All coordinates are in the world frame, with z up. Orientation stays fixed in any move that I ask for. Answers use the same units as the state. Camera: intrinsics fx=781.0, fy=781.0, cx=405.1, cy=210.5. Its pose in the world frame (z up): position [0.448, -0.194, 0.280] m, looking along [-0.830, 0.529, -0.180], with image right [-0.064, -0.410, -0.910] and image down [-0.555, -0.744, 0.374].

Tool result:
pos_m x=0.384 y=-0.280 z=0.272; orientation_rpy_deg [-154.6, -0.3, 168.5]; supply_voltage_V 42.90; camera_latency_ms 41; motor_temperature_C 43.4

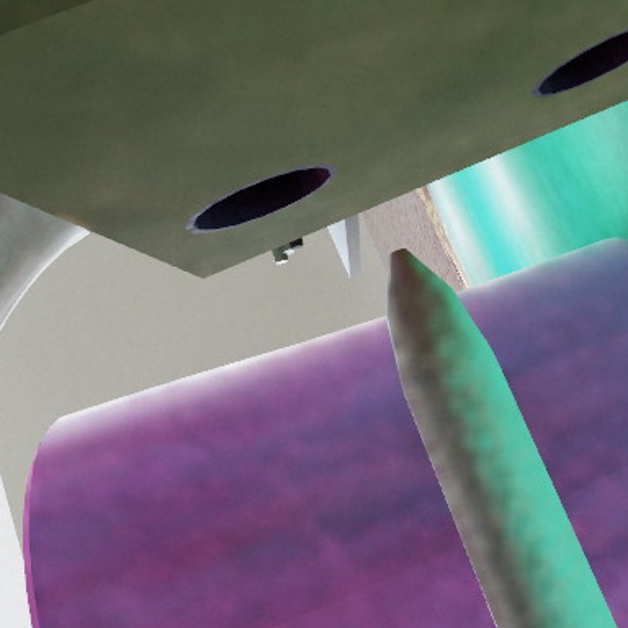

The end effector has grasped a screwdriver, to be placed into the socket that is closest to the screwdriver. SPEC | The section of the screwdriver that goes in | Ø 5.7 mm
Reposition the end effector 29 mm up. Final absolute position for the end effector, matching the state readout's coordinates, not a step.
x=0.384 y=-0.280 z=0.301
